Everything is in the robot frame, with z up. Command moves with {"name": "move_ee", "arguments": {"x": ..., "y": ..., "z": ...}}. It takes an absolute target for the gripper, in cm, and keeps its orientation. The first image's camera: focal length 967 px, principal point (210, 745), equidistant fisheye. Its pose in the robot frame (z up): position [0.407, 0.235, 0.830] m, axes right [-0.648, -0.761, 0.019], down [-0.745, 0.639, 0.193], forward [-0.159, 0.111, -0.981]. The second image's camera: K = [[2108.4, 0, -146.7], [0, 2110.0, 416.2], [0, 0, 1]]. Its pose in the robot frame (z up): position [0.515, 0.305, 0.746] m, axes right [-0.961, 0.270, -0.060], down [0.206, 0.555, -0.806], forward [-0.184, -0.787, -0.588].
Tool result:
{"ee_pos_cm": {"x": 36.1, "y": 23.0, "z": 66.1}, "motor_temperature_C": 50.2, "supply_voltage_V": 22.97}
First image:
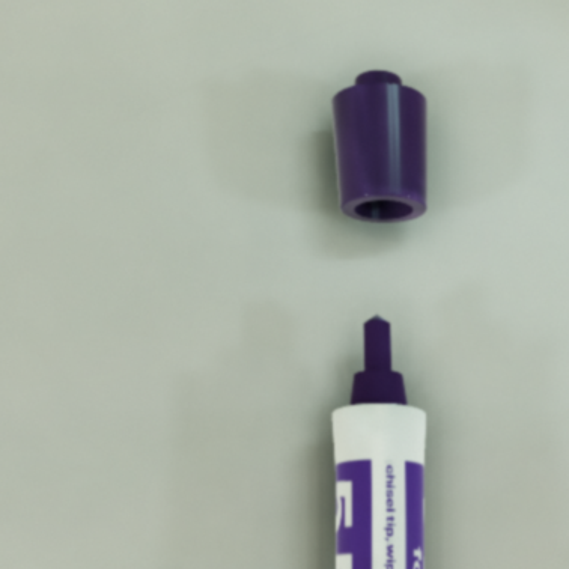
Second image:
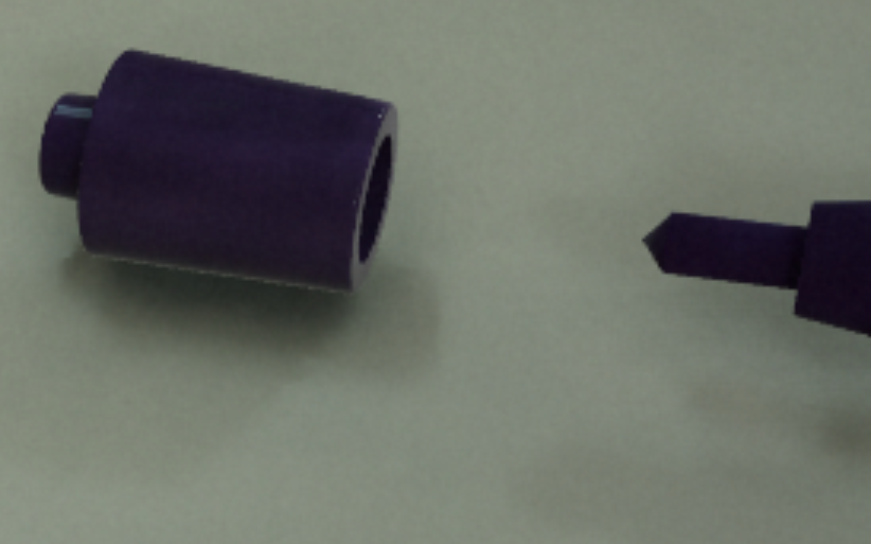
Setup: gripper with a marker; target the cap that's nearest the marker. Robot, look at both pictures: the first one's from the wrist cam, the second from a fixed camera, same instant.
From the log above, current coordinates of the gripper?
{"x": 36.1, "y": 23.0, "z": 66.1}
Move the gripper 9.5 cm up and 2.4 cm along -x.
{"name": "move_ee", "arguments": {"x": 33.7, "y": 23.0, "z": 75.6}}
